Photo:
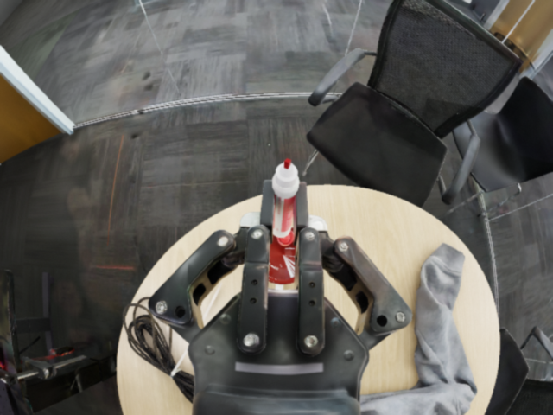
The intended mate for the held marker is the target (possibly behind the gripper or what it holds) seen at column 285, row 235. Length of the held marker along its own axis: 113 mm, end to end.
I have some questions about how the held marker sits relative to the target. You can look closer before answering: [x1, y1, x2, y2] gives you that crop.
[230, 170, 330, 270]
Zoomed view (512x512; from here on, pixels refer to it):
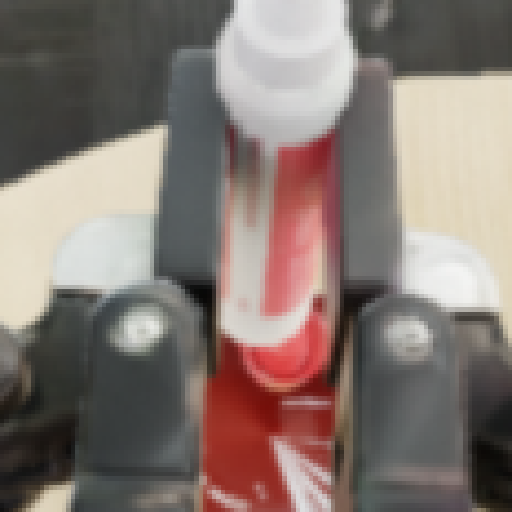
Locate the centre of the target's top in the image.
[285, 336]
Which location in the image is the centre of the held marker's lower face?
[260, 301]
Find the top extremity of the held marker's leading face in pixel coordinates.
[260, 254]
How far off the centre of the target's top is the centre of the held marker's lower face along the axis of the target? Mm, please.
Hard to tell from nearly end-on: probably 18 to 46 mm. A look from the side would help.
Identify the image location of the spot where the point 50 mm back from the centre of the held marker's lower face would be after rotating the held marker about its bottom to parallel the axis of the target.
[269, 229]
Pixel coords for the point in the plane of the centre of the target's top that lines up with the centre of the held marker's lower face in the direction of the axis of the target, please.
[256, 337]
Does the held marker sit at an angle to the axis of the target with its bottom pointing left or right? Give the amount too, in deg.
0°
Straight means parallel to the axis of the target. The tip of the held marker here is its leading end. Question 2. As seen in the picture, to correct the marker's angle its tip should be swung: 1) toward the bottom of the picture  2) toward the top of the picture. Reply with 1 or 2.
2
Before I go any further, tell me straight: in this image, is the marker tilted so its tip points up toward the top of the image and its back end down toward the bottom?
No
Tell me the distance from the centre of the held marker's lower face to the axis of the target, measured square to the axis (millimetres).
6.2 mm
